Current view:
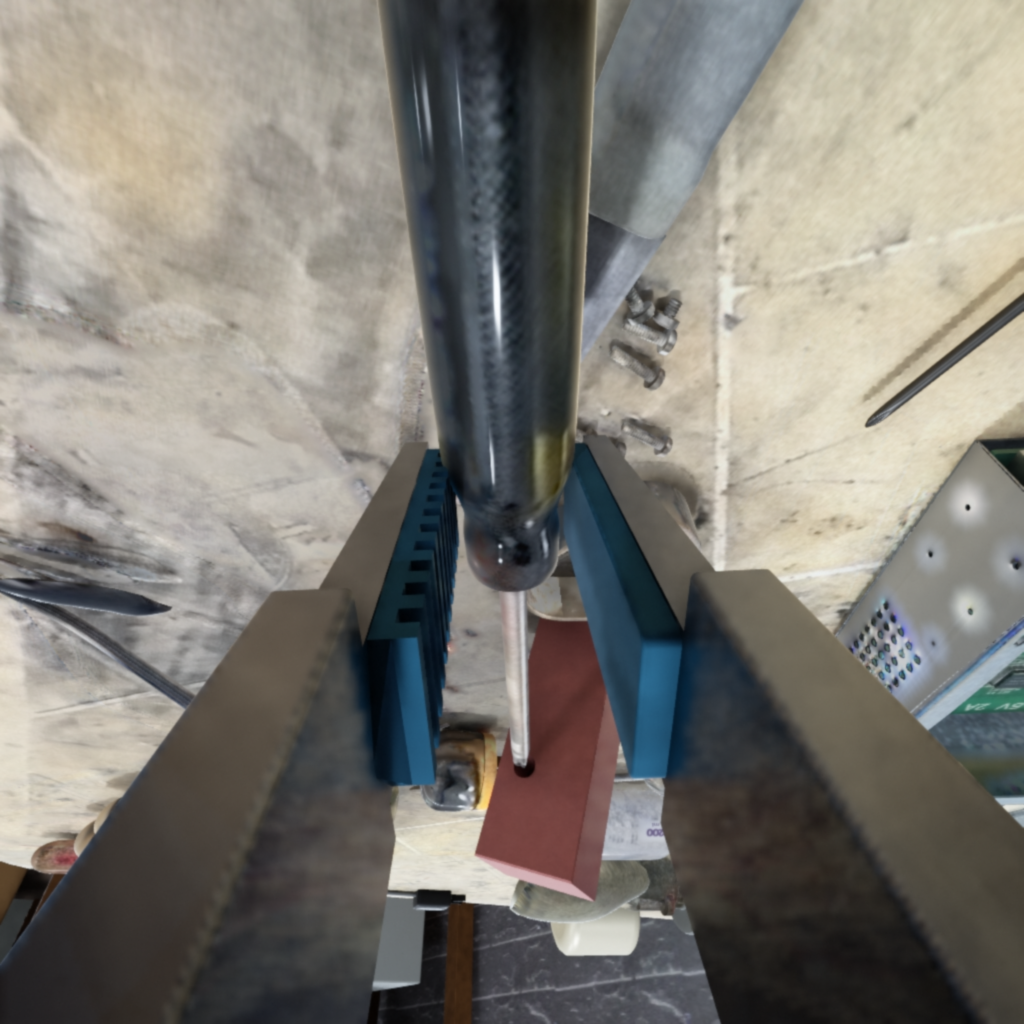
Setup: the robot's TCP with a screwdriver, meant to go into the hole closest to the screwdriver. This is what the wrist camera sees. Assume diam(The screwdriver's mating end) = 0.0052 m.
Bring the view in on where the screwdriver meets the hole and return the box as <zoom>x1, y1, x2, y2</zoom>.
<zoom>450, 700, 550, 800</zoom>
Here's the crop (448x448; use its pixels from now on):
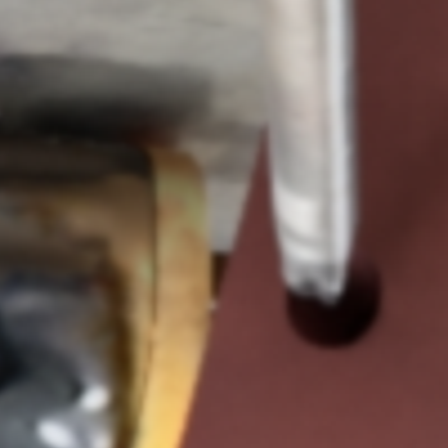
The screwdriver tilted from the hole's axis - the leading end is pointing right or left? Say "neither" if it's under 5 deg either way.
left
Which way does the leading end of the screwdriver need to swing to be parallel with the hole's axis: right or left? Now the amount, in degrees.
17 deg right
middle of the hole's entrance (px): (333, 295)
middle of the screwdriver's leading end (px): (320, 288)
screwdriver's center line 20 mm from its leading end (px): (315, 170)
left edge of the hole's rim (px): (284, 300)
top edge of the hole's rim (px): (333, 241)
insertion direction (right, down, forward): [0.32, 0.65, 0.69]
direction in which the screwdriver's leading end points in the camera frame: [0.03, 0.69, 0.72]
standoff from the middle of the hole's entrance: 2.3 mm
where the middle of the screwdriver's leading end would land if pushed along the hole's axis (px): (330, 299)
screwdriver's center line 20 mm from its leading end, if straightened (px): (221, 180)
